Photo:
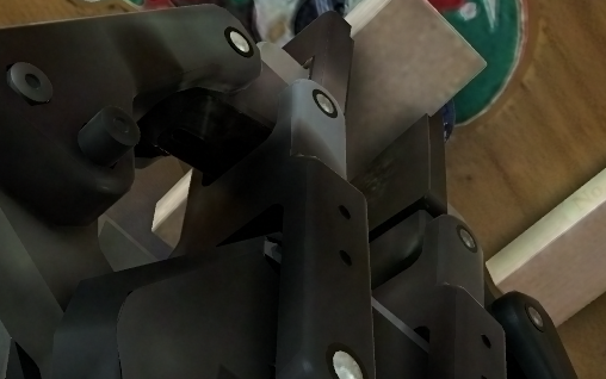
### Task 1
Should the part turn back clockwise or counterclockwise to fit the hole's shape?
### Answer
clockwise
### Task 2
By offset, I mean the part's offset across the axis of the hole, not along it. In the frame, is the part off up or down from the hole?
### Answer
down
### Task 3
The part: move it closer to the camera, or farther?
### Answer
Closer
